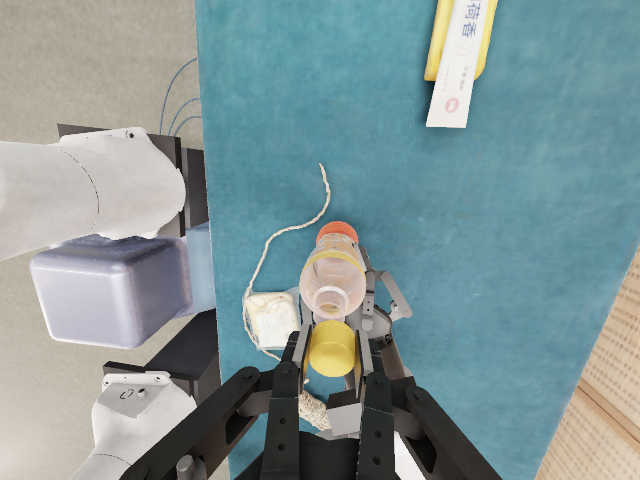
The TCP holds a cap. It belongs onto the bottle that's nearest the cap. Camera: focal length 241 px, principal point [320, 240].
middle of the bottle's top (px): [328, 316]
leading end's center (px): [333, 337]
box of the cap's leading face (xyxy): [311, 320, 354, 354]
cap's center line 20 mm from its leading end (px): [331, 360]
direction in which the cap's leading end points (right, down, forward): [0.10, -0.36, 0.93]
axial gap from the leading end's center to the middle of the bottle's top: 19.4 mm
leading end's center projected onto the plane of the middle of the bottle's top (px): [333, 321]

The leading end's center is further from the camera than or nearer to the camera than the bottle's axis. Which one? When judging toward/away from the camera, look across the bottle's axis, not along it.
further

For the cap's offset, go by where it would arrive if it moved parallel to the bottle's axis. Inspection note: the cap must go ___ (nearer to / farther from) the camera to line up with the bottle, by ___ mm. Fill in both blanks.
Nearer to, 4.0 mm

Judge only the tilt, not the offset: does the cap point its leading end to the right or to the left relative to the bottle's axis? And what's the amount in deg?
0 degrees
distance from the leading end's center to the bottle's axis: 5.8 mm
